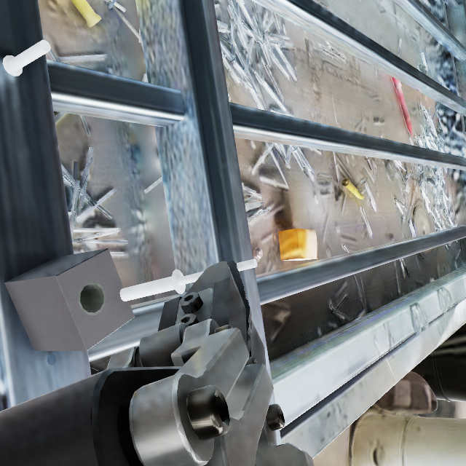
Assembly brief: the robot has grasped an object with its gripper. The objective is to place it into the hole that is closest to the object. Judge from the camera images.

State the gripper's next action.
Tilt the object's rear end 7° toward the bottom of the picture and 12° to the near side, pivoting on its leading end. Shift the object 4.2 mm to the near side. Then slide it straight in.
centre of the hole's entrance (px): (92, 298)
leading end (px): (124, 294)
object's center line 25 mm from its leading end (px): (180, 280)
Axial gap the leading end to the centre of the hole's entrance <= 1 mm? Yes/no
no
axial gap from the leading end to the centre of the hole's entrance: 13.2 mm
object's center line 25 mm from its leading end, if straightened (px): (172, 290)
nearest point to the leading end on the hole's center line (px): (115, 296)
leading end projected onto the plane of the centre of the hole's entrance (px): (101, 296)
